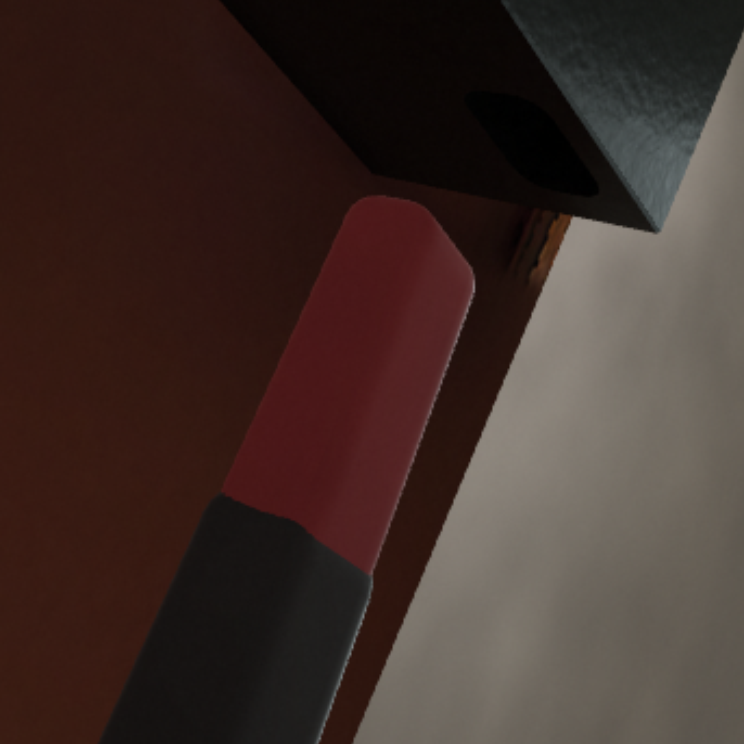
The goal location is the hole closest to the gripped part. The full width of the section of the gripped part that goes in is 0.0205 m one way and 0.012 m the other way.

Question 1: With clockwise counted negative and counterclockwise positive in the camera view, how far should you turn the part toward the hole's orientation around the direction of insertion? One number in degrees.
+8°

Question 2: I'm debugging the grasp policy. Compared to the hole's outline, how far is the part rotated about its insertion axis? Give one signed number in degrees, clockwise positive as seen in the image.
8°

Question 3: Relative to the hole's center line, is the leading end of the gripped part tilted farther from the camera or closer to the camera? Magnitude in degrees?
1° farther
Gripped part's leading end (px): [422, 226]
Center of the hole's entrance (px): [532, 145]
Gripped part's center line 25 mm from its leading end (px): [341, 430]
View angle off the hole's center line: 65°
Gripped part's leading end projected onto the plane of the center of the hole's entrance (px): [480, 119]
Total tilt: 7°
